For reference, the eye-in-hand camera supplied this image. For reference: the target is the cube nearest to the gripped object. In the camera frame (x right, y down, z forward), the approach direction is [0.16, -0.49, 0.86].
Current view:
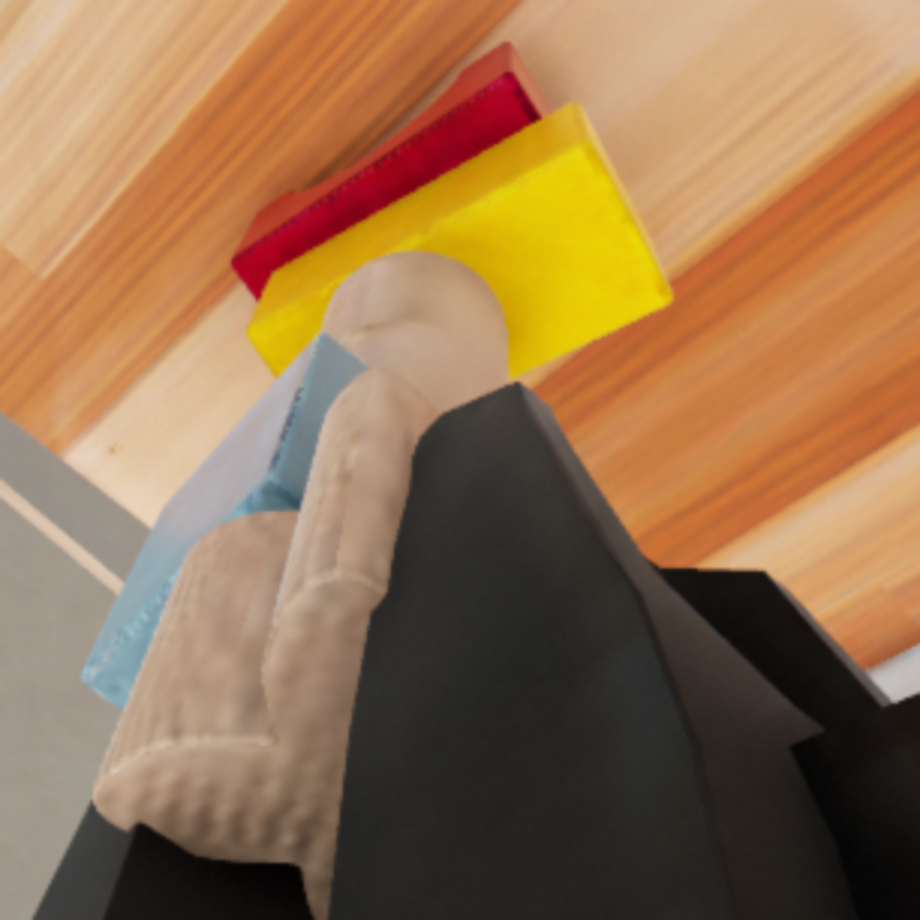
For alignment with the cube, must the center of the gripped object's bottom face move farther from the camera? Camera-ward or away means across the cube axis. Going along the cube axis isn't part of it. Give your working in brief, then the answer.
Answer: Leading end at (396, 561), cube at (306, 690)
Gap along the axis ≈ 0.6 mm
Pushed straight on, it lands at (397, 557)
Its miss has a component of 146.3 px closer to the camera
Scale that way ≈ 9.6 px/mm
Offset = 146.3 / 9.6 = 15.2 mm
Final answer: Yes

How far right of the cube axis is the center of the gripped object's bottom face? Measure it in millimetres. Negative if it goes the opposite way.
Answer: 5.5

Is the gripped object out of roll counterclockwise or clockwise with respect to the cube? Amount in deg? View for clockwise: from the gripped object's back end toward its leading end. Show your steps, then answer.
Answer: Across its leading end, its midline runs from (261, 466) to (525, 652)
Matched to the cube, that would run from (265, 462) to (520, 656)
So it's rolled about 2° counterclockwise
Final answer: Counterclockwise, 2 deg

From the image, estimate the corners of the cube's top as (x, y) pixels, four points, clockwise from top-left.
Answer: (269, 477), (564, 699), (336, 862), (70, 681)

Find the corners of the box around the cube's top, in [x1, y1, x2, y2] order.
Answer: [70, 477, 564, 862]

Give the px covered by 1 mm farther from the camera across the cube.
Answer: 8.8

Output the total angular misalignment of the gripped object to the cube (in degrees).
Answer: 1 deg
